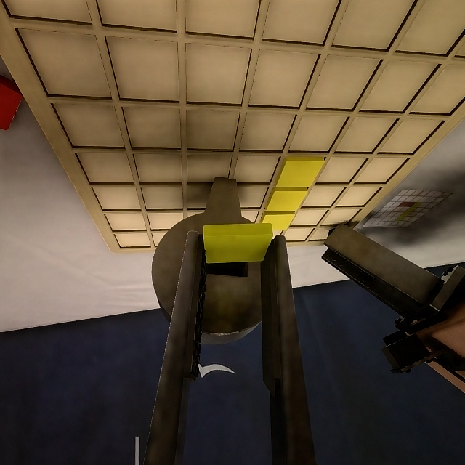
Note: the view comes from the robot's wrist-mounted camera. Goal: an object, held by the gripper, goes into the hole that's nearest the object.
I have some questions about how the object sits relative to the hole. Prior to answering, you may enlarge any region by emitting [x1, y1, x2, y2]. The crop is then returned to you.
[160, 220, 280, 340]
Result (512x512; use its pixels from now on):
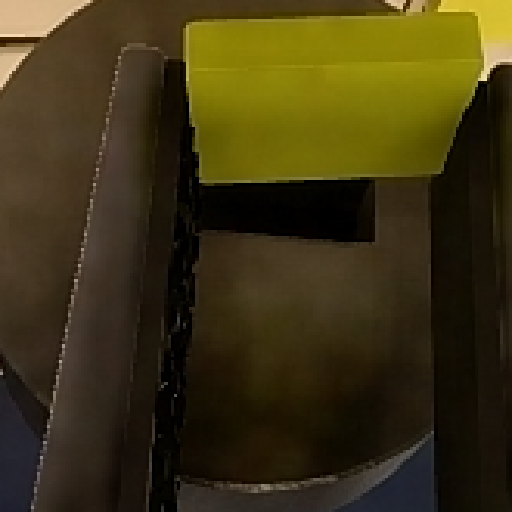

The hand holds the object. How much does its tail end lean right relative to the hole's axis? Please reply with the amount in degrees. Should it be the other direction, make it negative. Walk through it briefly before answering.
Leading end at (319, 158)
20 mm back along its center line: (331, 68)
If it were straight, that would be at (353, 62)
The difference has a component of 18.6 px left
At about 11.44 px/mm, that's 18.6 / 11.44 = 1.6 mm
Its tail end leans asin(1.6 / 20) = 5° that way, so its leading end points right
=> -5

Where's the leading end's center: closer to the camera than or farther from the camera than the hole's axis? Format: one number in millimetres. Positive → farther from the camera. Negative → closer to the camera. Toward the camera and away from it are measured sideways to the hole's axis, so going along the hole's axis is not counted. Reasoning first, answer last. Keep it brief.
Leading end at (319, 158), hole at (256, 194)
Gap along the axis ≈ 28.7 mm
Pushed straight in, it lands at (285, 256)
Its miss has a component of 50.7 px closer to the camera
Scale that way ≈ 7.51 px/mm
Offset = 50.7 / 7.51 = 6.8 mm
=> -6.8

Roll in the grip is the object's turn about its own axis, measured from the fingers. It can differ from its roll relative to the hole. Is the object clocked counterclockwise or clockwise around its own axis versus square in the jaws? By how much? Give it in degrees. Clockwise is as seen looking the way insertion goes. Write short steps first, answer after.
Across its leading end, its midline runs from (196, 163) to (441, 153)
Square in the fingers, that would run from (196, 152) to (441, 163)
So it's rolled about 6° counterclockwise
=> Counterclockwise, 6°

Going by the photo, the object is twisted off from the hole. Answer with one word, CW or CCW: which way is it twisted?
CCW

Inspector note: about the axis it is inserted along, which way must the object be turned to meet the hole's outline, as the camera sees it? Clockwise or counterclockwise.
clockwise
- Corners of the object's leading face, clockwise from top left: (196, 140), (438, 131), (443, 175), (197, 186)
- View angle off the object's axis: 23°
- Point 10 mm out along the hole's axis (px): (264, 161)
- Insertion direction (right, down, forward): [-0.14, 0.50, 0.86]
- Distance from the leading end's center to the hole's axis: 8.8 mm
